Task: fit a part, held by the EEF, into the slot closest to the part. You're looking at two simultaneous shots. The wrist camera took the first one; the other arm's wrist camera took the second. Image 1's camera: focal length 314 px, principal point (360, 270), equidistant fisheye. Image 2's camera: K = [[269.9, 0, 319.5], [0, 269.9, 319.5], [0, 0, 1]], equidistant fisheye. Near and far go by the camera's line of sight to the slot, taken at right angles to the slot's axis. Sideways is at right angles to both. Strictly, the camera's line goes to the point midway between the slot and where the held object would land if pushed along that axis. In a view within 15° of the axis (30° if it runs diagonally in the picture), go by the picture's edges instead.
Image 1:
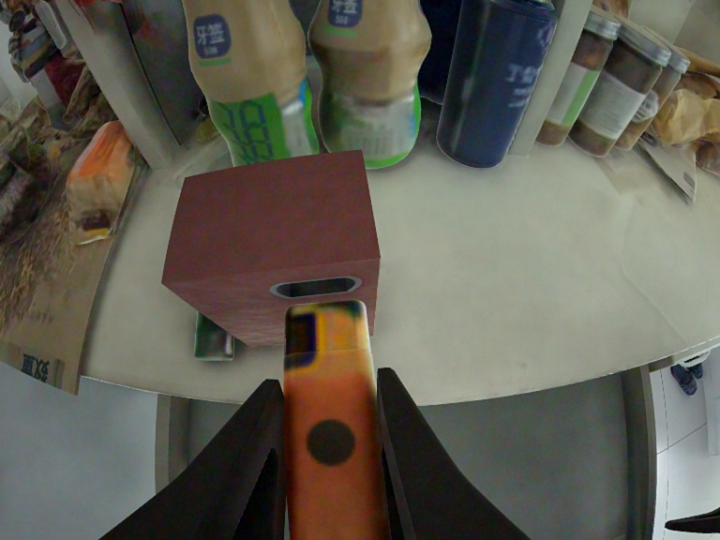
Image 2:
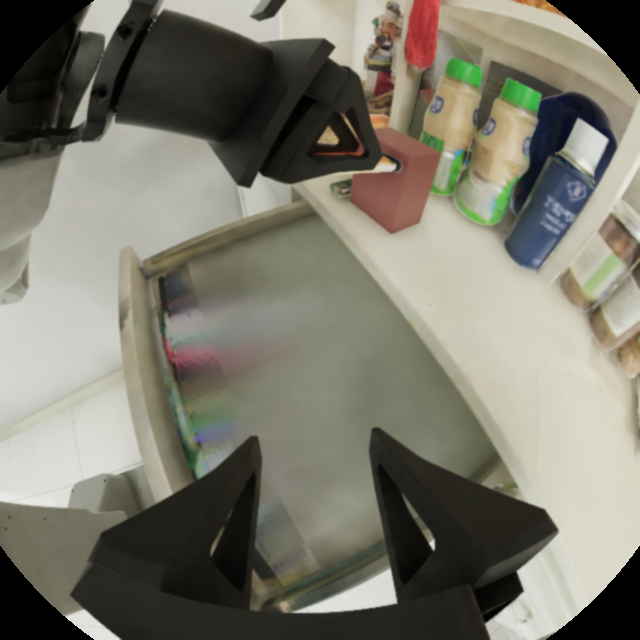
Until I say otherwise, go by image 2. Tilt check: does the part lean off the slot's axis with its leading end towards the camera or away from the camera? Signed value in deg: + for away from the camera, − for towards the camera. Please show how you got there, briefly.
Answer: Leading end at (386, 162)
10 mm back along its center line: (377, 162)
If it were straight, that would be at (377, 164)
The difference has a component of 0.6 px towards the camera
At about 0.86 px/mm, that's 0.6 / 0.86 = 0.7 mm
Its tail end leans asin(0.7 / 10) = 4° that way, so its leading end points away from the camera
Final answer: 4
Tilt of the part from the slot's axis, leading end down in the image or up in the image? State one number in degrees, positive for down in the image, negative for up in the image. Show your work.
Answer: Leading end at (386, 162)
10 mm back along its center line: (377, 162)
If it were straight, that would be at (377, 164)
The difference has a component of 1.9 px up in the image
At about 1.27 px/mm, that's 1.9 / 1.27 = 1.5 mm
Its tail end leans asin(1.5 / 10) = 9° that way, so its leading end points down in the image
Final answer: 9
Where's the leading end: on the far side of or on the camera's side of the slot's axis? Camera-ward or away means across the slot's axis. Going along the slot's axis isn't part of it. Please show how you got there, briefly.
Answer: Image 2: leading end at (386, 162), slot at (390, 162)
Image 1: leading end at (325, 308), slot at (315, 288)
Let g be the gap along the axis, d the offset away from image 2's camera, and s the offset downward in image 2
s ≈ -0.4 mm
In image 2 it looks 3.0 mm out along the axis: 0.72 g + 0.7 d = 3.0
In image 1 it looks 2.3 mm across the axis (right is positive): -0.77 d + 0.64 s = 2.3
Solving: g = 7.4 mm, d = -3.3 mm
Final answer: Camera's side
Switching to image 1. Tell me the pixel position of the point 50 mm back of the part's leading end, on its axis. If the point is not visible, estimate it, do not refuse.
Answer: (337, 499)
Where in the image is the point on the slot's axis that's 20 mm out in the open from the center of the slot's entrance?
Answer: (320, 355)
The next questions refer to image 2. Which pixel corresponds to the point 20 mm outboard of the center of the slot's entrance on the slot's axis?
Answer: (372, 165)
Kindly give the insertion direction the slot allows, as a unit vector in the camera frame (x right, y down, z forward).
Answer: [0.83, -0.46, 0.30]
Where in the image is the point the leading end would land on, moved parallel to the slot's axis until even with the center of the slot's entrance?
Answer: (392, 161)
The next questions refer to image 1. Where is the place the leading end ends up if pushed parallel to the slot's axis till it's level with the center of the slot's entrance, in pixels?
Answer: (323, 284)
